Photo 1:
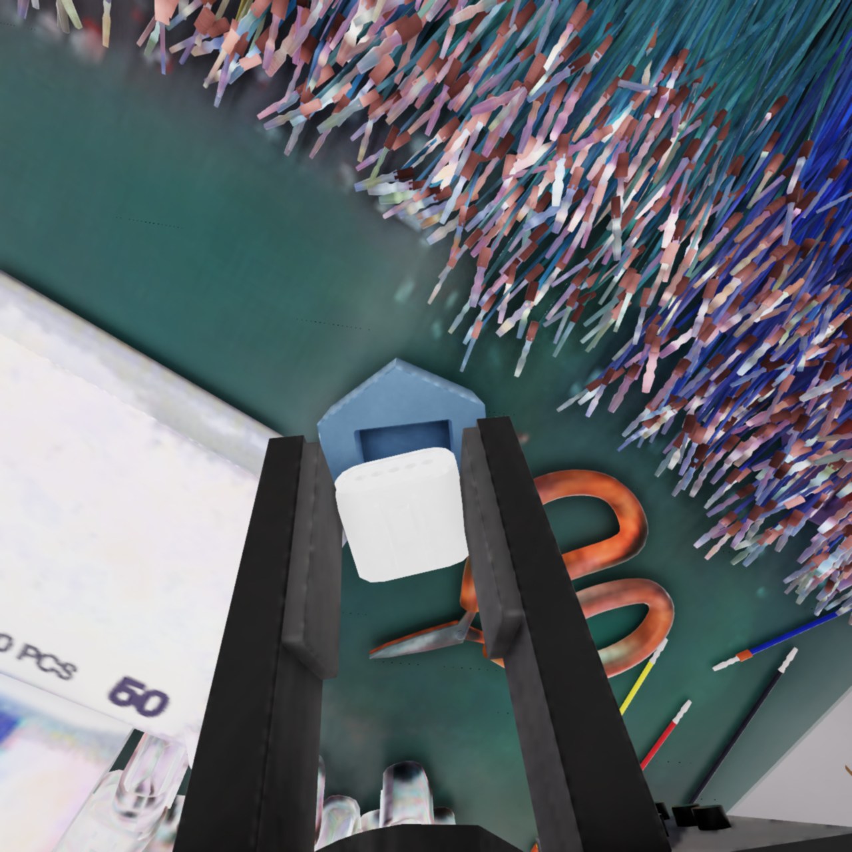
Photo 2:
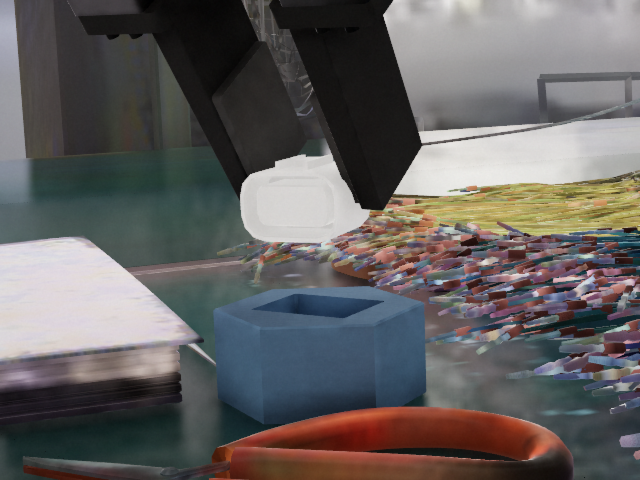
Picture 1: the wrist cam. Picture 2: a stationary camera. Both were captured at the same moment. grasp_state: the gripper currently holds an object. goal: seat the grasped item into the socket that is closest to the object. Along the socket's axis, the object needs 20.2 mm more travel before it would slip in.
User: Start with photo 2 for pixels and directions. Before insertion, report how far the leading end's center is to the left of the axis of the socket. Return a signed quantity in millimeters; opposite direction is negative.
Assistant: +2.1
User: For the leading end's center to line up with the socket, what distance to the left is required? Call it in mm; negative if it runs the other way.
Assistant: -2.1
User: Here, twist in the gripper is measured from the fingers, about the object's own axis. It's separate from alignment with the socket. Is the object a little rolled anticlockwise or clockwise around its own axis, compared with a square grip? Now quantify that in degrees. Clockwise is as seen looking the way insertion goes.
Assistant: 8° anticlockwise
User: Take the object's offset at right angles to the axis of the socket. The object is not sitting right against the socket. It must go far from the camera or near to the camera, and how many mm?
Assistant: Far from the camera, by 1.2 mm.
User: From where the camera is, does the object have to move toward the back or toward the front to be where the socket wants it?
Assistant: back
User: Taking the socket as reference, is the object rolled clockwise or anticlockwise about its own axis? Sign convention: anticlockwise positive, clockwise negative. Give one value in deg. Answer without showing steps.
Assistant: +7
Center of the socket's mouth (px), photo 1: (407, 461)
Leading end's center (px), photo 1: (404, 494)
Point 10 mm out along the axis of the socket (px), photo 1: (407, 472)
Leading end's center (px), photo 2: (308, 235)
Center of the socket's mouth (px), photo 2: (318, 305)
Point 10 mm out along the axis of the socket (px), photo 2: (317, 270)
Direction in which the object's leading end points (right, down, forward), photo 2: [0.05, 0.98, 0.17]
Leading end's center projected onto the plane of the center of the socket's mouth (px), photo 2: (311, 306)
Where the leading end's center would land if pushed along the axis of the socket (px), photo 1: (404, 467)
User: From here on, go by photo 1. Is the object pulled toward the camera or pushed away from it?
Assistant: pushed
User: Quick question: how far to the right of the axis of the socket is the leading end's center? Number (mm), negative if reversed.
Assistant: -0.9
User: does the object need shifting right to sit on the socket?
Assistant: yes
